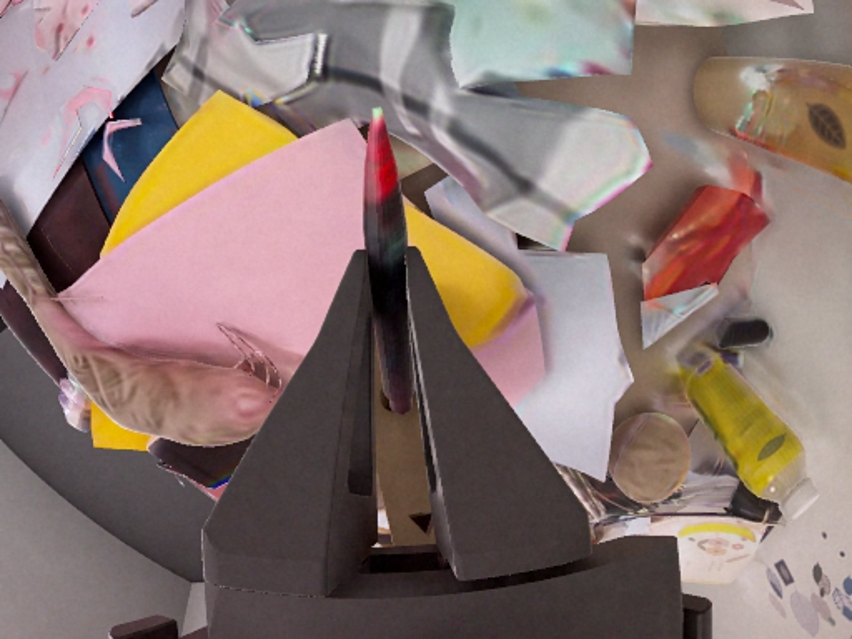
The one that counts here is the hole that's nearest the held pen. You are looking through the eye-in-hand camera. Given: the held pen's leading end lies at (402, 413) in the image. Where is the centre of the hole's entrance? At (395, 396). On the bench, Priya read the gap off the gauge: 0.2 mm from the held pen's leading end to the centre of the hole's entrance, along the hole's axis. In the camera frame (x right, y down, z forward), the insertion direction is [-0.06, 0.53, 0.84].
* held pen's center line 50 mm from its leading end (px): (393, 328)
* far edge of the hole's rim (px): (395, 381)
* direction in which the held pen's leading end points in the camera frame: [0.01, 0.71, 0.70]
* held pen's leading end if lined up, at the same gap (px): (395, 396)
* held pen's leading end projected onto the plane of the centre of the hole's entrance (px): (402, 413)
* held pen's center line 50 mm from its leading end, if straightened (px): (403, 359)

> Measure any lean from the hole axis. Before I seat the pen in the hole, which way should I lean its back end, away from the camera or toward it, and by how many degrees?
Toward the camera, by 13.1 degrees.

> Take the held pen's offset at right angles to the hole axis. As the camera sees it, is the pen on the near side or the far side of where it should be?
the near side

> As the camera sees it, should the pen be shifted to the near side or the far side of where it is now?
the far side
